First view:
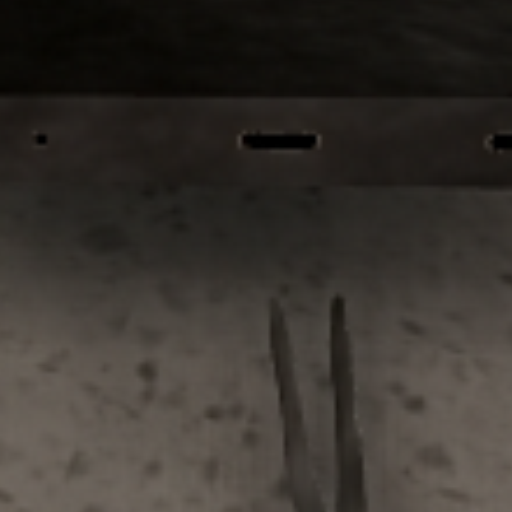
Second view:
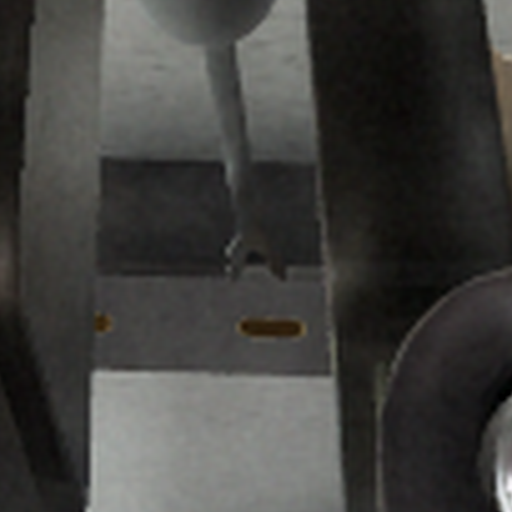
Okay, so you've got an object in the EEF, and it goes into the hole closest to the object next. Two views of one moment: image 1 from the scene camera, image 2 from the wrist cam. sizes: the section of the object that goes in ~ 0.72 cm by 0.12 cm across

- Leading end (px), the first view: [305, 298]
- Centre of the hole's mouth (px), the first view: [278, 140]
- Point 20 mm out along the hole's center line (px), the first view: [290, 250]
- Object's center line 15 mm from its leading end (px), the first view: [320, 428]
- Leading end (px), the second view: [257, 278]
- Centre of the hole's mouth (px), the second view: [271, 328]
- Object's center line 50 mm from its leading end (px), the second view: [246, 210]
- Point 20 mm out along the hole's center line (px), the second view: [272, 340]
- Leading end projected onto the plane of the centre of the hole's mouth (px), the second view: [258, 270]
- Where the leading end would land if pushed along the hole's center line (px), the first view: [293, 194]

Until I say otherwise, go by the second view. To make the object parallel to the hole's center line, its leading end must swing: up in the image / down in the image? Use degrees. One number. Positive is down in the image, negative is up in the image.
-10

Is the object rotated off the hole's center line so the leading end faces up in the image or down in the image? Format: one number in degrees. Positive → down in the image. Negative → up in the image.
10

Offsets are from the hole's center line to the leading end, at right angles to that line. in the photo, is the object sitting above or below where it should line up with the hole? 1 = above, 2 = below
1

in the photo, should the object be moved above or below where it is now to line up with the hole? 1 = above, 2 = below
2

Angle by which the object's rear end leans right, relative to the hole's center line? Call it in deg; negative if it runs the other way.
-1

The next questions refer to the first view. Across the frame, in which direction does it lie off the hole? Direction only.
right

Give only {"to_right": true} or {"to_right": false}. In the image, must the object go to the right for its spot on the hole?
{"to_right": false}
